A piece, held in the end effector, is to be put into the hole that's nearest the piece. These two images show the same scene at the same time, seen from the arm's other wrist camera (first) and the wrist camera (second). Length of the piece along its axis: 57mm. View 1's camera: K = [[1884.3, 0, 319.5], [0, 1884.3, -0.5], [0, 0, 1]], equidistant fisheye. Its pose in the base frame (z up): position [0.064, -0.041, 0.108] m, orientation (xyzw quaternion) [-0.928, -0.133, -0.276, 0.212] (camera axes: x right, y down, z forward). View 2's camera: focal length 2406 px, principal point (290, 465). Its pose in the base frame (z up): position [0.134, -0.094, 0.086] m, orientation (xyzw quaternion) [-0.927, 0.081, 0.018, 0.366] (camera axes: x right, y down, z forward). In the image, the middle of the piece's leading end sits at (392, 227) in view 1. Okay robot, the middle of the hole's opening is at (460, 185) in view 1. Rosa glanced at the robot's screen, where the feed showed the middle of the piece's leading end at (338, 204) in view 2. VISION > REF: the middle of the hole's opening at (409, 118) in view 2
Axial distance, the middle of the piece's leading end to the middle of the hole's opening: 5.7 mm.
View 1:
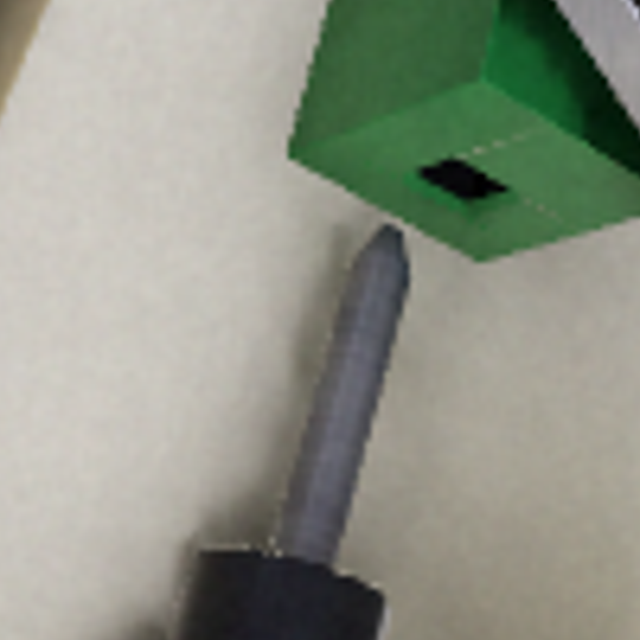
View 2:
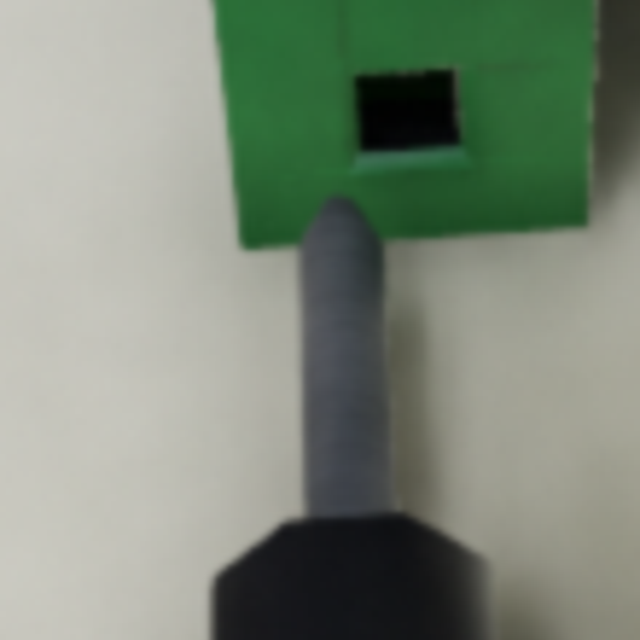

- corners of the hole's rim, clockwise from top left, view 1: (408, 177), (456, 159), (514, 192), (465, 210)
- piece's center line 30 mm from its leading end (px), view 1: (294, 587)
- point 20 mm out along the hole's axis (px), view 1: (404, 412)
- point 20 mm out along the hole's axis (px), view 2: (424, 358)
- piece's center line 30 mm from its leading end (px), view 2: (355, 610)
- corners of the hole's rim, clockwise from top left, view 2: (354, 81), (458, 72), (462, 154), (361, 161)
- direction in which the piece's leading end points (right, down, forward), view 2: [-0.01, -0.76, 0.65]
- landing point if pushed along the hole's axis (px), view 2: (336, 141)
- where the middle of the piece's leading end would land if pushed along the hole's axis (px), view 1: (408, 165)
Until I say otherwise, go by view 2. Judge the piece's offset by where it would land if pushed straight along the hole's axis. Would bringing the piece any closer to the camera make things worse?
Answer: No
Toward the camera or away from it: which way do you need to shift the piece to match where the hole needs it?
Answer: Toward
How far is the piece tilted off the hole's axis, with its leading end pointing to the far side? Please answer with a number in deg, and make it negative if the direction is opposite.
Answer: -1
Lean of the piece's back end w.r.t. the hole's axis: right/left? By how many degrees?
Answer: 0 deg
